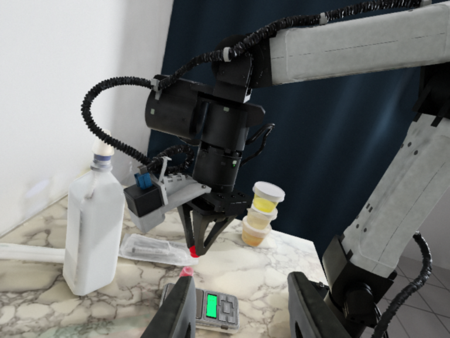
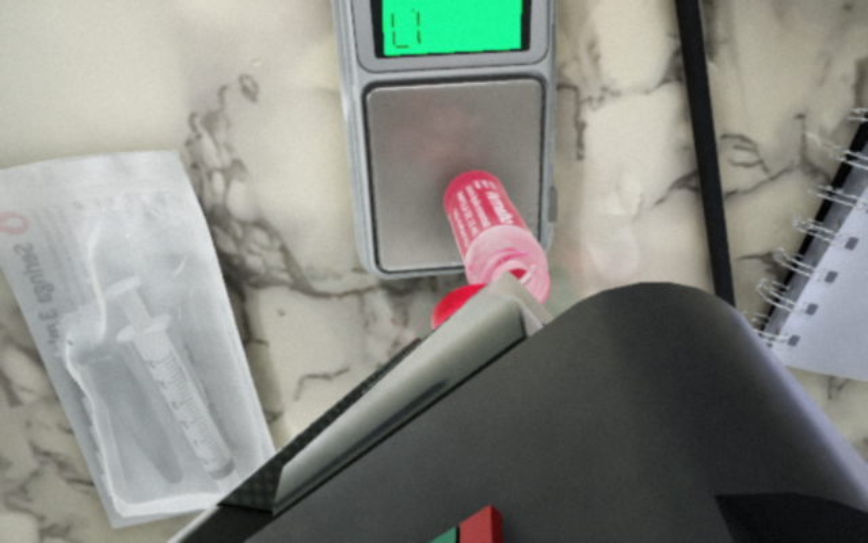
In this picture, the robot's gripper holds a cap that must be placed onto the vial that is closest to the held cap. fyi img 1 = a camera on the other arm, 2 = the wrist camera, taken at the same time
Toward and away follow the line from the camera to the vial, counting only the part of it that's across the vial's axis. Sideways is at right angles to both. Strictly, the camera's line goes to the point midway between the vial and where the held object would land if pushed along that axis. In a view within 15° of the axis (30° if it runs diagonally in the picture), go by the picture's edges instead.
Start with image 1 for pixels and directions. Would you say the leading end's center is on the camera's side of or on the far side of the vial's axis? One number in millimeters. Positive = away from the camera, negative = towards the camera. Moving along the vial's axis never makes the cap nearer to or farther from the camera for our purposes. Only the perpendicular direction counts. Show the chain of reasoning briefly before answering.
Image 1: leading end at (195, 253), vial at (188, 269)
Image 2: leading end at (473, 315), vial at (516, 289)
Let g be the gap along the axis, d the offset away from image 1's camera, and s the offset to the right in image 1
s ≈ 4.3 mm
In image 1 it looks 23.0 mm out along the axis: 0.74 g + 0.67 d = 23.0
In image 2 it looks -9.3 mm across the axis (right is positive): -0.89 d + 0.47 s = -9.3
Solving: g = 19.6 mm, d = 12.7 mm
Answer: 12.7
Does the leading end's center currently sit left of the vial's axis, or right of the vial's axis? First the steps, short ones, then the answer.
Leading end at (195, 253), vial at (188, 269)
Gap along the axis ≈ 19.5 mm
Pushed straight on, it lands at (192, 264)
Its miss has a component of 3.0 px right
Scale that way ≈ 0.7 px/mm
Offset = 3.0 / 0.7 = 4.3 mm
Answer: right
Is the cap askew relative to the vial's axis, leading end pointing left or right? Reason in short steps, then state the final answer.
Leading end at (195, 253)
10 mm back along its center line: (195, 248)
If it were straight, that would be at (197, 248)
The difference has a component of 1.6 px left
At about 0.71 px/mm, that's 1.6 / 0.71 = 2.3 mm
Its rear end leans asin(2.3 / 10) = 13° that way, so its leading end points right
Answer: right
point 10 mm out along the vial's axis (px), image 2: (526, 311)
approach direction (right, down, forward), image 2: [-0.10, -0.42, 0.90]
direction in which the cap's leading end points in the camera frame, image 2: [-0.15, -0.62, 0.77]
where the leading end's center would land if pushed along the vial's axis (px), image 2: (459, 271)
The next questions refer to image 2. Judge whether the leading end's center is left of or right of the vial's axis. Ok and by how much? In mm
10.0 mm left
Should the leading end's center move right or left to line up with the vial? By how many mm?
10.0 mm right
